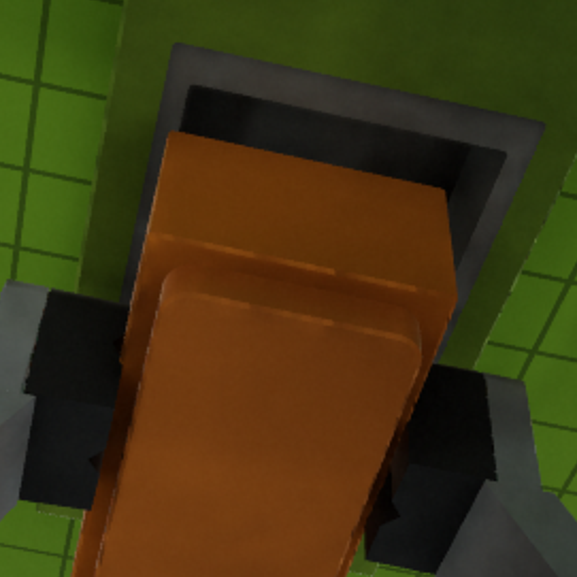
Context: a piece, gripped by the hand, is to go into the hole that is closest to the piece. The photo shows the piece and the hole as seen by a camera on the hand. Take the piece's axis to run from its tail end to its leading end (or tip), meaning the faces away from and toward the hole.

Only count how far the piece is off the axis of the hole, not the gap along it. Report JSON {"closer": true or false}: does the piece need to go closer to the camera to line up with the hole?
{"closer": true}
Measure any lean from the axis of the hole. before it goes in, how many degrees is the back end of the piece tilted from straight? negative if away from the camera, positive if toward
+6°
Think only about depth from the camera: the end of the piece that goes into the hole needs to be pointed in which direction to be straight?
Toward the camera
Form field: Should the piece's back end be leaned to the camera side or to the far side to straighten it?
The back end should be leaned 6° to the far side.
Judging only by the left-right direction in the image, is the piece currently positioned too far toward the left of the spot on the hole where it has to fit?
Yes
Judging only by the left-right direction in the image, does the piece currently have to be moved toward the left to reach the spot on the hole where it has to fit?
No
